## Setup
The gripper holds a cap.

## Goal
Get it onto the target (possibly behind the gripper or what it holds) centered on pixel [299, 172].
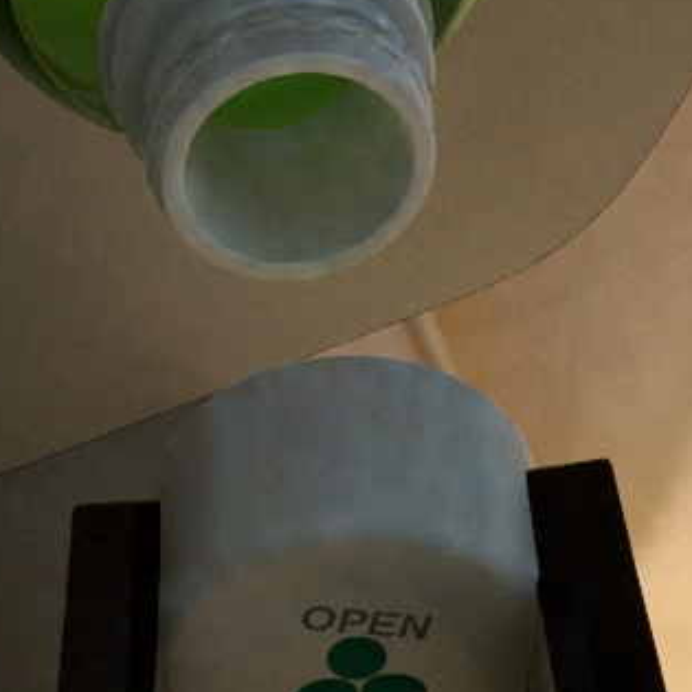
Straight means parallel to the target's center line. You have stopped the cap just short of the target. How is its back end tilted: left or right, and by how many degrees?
Left, 7°
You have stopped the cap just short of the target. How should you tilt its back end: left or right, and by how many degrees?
Right, 7°
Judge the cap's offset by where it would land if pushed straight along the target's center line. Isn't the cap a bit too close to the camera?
No
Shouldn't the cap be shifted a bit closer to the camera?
Yes
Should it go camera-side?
Yes.
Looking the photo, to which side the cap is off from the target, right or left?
Left
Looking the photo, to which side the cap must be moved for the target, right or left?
Right
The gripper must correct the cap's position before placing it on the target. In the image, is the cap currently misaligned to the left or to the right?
To the left
